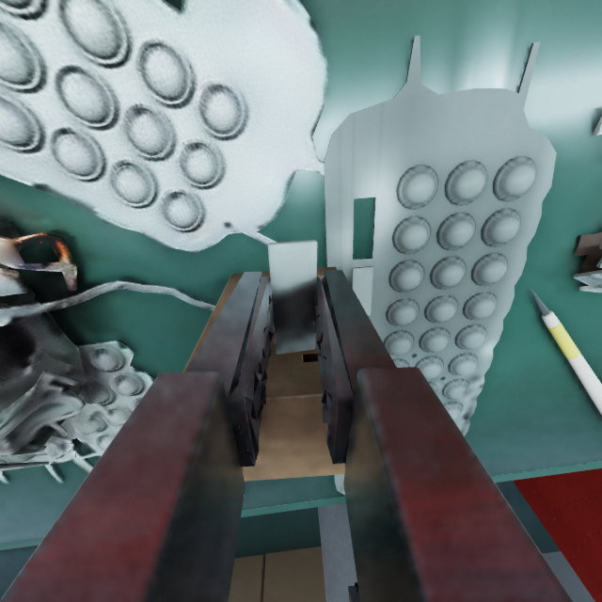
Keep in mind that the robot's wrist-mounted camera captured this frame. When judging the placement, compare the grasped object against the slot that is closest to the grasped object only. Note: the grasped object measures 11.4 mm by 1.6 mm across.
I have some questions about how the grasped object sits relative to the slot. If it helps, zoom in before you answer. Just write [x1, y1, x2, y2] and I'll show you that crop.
[190, 180, 430, 420]
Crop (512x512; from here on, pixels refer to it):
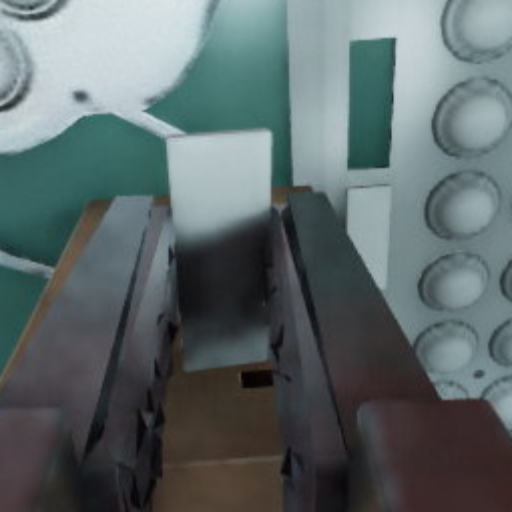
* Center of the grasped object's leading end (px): (225, 363)
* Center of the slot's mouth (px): (285, 376)
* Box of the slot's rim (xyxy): [238, 365, 334, 388]
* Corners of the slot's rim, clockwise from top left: (238, 371), (329, 365), (334, 381), (239, 388)
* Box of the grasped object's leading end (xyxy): [183, 354, 268, 373]
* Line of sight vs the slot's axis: 50°
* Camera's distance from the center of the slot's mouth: 8.6 cm
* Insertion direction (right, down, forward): [0.07, 0.88, 0.48]
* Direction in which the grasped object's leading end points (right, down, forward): [0.01, 0.87, 0.50]
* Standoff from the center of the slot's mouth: 5.9 mm
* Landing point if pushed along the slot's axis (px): (229, 396)
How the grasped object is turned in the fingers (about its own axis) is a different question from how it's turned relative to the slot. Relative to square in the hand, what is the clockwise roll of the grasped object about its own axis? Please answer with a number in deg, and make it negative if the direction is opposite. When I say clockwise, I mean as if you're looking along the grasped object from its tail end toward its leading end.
-10
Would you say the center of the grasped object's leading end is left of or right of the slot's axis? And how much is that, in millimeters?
8.2 mm left
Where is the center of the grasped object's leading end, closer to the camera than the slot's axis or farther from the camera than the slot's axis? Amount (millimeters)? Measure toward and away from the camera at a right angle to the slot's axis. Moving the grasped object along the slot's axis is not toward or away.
3.5 mm closer
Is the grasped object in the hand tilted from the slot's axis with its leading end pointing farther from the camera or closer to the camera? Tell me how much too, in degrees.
1° farther
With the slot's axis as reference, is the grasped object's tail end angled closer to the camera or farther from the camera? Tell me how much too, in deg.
1° closer
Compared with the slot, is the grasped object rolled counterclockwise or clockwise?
Counterclockwise
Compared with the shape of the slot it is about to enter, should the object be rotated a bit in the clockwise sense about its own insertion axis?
Yes
